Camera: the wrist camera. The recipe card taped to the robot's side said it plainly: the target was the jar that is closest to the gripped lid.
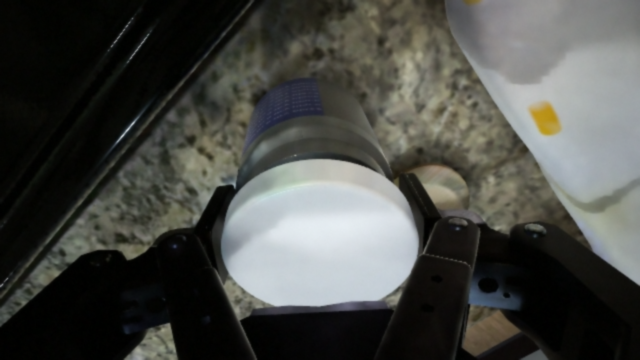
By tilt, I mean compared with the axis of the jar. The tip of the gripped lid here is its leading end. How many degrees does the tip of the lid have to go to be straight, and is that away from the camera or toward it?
8°, away from the camera
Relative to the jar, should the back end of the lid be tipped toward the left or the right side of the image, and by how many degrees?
Toward the right side, 3 degrees
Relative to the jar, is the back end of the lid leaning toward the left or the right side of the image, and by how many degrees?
Toward the left side, 3 degrees
